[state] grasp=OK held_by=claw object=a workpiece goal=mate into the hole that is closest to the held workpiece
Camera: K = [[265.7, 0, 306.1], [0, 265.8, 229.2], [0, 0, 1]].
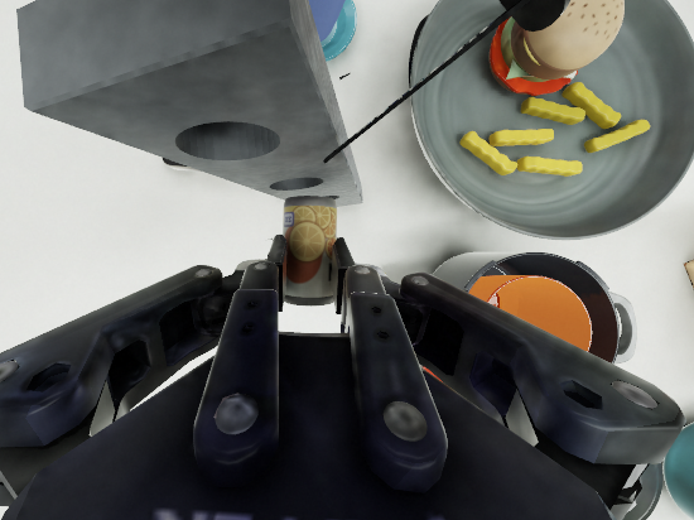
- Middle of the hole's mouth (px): (296, 184)
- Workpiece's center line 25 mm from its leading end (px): (309, 248)
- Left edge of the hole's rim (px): (269, 187)
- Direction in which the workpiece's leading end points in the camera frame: [0.02, -1.00, 0.05]
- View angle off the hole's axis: 78 degrees
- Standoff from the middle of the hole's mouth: 9.5 mm
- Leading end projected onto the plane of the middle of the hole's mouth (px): (308, 181)

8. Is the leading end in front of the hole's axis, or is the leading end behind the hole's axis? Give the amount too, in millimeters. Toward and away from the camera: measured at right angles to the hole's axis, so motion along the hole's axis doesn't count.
Can't tell exactly from this view: probably between 8.0 mm in front and 6.0 mm behind. A closer look or another angle would help.

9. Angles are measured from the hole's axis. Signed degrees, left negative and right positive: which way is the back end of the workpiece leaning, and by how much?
-8°

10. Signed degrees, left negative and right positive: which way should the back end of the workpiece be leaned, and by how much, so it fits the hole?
+8°

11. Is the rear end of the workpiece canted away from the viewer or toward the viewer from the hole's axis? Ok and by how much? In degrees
1 degree toward
